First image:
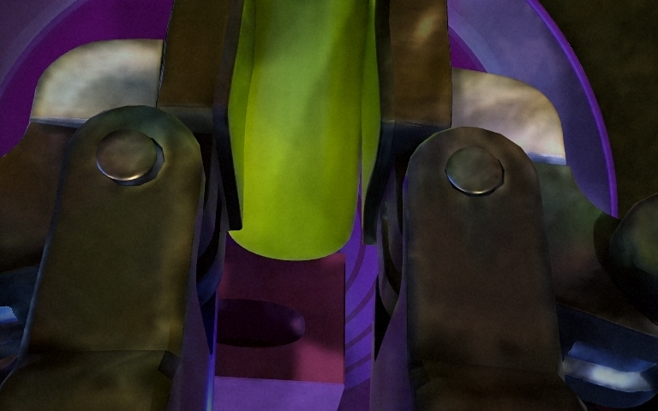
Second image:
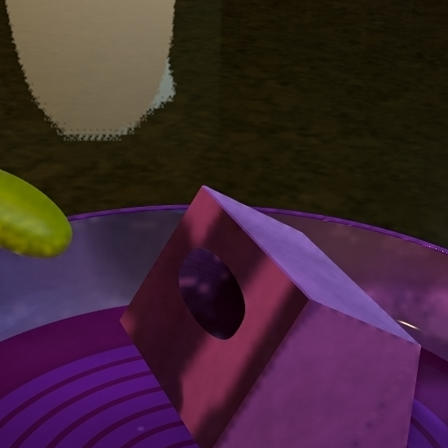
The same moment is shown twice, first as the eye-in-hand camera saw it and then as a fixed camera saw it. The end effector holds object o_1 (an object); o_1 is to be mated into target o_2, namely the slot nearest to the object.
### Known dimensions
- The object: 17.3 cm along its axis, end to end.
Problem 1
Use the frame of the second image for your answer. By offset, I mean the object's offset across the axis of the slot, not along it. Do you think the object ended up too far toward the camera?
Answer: No
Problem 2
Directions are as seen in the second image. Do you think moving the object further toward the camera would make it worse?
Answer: No
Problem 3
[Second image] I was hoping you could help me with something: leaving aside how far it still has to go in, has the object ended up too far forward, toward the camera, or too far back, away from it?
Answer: back
